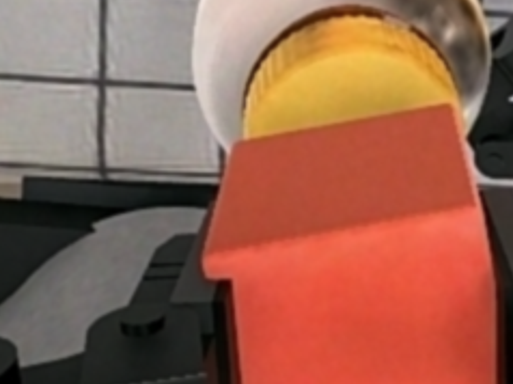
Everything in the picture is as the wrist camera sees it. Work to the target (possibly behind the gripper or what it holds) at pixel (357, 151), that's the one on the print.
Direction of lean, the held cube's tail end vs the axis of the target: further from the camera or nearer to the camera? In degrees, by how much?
nearer, 1 degree

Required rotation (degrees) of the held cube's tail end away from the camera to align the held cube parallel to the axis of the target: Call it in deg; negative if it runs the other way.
1

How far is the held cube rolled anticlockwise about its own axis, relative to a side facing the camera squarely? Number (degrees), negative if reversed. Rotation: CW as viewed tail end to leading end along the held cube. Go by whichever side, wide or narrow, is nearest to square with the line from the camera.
9

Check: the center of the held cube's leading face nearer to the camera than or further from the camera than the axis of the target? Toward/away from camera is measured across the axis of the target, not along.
further

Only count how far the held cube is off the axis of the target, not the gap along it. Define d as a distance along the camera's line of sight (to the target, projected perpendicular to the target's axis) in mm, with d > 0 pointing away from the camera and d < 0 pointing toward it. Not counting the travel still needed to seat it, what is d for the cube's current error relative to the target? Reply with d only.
5.2

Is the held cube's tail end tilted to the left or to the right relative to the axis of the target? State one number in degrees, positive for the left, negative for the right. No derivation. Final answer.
3

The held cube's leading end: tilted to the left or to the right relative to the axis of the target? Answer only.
right
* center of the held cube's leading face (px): (363, 219)
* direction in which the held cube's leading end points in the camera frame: [-0.05, -0.33, 0.94]
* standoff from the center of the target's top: 14.2 mm
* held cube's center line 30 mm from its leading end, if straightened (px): (379, 332)
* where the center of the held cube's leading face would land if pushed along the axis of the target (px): (357, 178)
